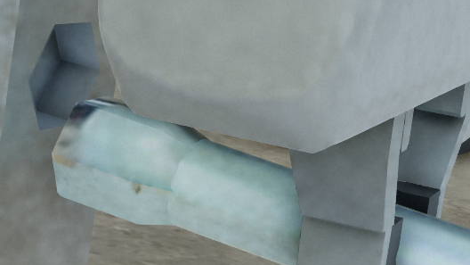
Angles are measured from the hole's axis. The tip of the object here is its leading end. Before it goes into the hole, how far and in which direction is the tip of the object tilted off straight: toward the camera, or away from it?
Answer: 4° toward the camera
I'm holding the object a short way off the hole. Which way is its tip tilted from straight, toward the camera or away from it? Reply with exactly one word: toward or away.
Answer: toward
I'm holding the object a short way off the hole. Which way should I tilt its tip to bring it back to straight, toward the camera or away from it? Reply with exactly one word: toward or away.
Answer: away
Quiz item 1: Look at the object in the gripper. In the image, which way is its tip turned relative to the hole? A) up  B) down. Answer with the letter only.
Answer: A
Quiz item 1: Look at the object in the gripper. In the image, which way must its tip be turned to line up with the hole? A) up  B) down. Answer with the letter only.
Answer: B
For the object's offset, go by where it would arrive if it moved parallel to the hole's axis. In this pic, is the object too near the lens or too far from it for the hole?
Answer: Too near
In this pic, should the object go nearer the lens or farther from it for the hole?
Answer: Farther
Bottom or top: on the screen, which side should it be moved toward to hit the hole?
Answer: top
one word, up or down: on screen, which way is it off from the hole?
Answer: down
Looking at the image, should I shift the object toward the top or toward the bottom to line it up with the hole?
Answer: Shift it toward the top of the image.
